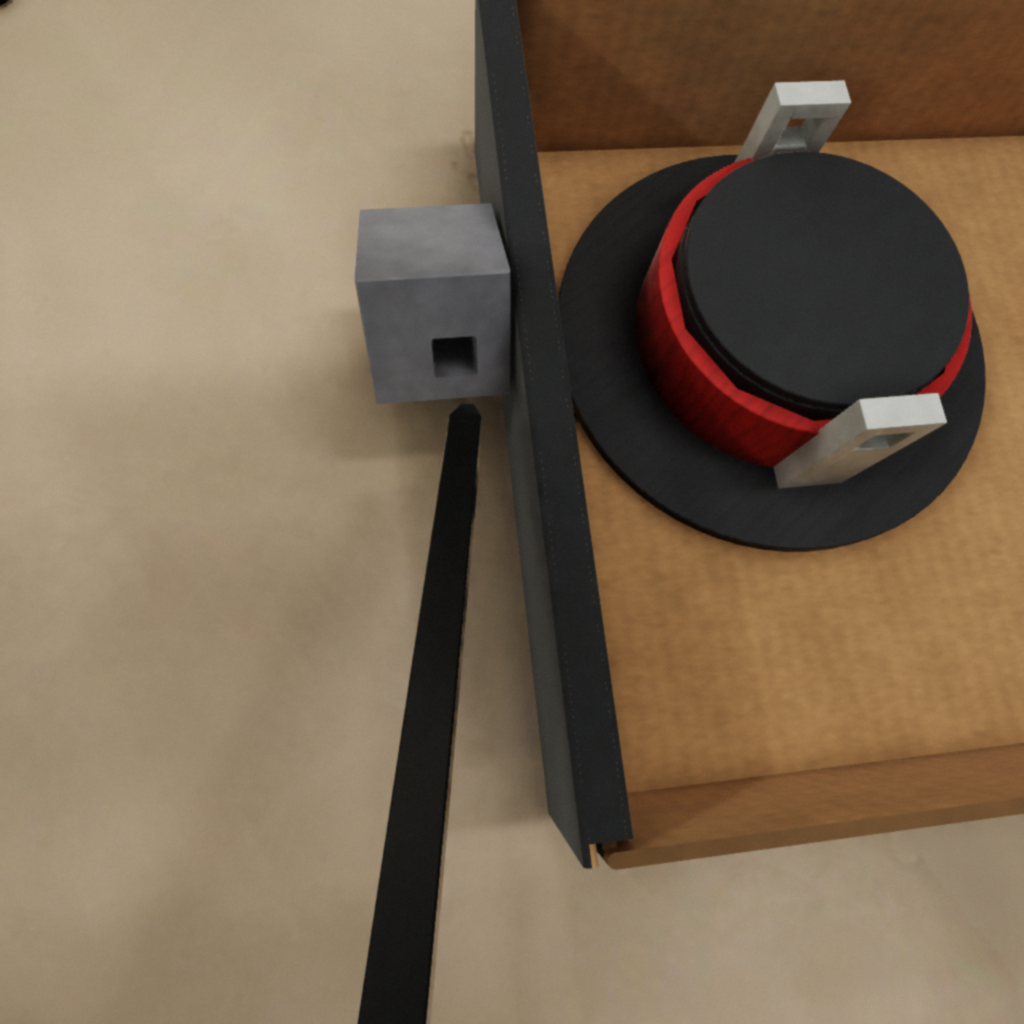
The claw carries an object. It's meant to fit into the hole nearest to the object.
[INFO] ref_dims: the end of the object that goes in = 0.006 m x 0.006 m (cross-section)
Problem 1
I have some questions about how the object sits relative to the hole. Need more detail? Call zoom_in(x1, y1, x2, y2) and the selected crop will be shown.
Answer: zoom_in(340, 290, 620, 570)
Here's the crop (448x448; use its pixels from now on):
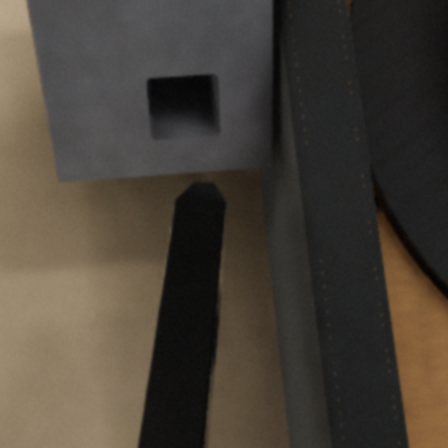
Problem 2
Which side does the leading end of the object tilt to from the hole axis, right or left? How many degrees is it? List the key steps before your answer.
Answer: Leading end at (204, 191)
30 mm back along its center line: (184, 358)
If it were straight, that would be at (228, 363)
The difference has a component of 42.9 px left
At about 9.8 px/mm, that's 42.9 / 9.8 = 4.4 mm
Its back end leans asin(4.4 / 30) = 8° that way, so its leading end points right
Final answer: right, 8 degrees
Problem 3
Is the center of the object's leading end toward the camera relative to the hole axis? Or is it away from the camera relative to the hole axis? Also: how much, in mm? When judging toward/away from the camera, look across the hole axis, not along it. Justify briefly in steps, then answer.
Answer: Leading end at (204, 191), hole at (184, 107)
Gap along the axis ≈ 15.3 mm
Pushed straight in, it lands at (194, 122)
Its miss has a component of 16.4 px away from the camera
Scale that way ≈ 6.62 px/mm
Offset = 16.4 / 6.62 = 2.5 mm
Final answer: away, 2.5 mm
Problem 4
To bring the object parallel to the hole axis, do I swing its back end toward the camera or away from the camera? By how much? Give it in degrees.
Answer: away, 2 degrees
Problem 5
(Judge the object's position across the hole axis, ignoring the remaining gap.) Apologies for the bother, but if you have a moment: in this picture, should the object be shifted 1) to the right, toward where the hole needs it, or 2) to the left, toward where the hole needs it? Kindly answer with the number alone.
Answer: 2
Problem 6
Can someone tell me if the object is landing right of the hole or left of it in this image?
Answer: It's landing right of it.
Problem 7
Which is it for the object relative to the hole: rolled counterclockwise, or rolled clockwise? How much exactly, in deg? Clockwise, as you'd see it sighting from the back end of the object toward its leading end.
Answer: clockwise, 2 degrees
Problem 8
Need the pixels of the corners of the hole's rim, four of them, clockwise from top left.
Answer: (145, 78), (218, 73), (220, 135), (151, 140)
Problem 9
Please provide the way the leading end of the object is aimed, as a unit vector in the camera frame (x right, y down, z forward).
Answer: [0.02, -0.68, 0.73]
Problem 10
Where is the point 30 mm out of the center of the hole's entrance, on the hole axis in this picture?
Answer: (203, 252)
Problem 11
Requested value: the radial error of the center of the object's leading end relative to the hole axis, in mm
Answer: 2.7 mm
